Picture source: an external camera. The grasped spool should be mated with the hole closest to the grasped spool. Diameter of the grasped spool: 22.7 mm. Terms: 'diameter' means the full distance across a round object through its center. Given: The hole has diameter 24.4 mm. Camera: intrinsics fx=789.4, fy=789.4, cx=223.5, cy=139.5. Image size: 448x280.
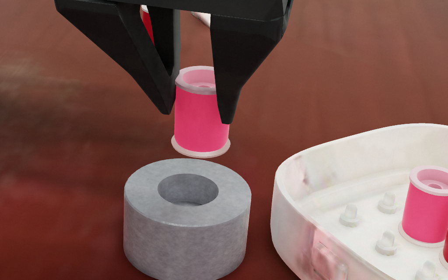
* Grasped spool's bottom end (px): (200, 143)
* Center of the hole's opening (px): (188, 189)
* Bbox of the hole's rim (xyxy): [157, 173, 218, 206]
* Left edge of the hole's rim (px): (157, 187)
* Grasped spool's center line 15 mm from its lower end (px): (202, 108)
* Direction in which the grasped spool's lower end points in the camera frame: [-0.07, 0.88, 0.47]
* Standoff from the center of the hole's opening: 21.5 mm
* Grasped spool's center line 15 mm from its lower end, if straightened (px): (203, 108)
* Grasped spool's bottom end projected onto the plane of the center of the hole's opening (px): (197, 191)
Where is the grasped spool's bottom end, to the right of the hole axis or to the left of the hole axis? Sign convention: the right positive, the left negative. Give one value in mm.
3.8
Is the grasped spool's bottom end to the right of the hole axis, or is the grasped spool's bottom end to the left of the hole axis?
Right
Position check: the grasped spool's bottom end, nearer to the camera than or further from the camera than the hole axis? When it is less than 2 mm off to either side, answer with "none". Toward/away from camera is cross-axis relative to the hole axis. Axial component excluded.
none
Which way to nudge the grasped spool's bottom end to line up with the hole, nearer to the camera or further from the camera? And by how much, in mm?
1.1 mm further
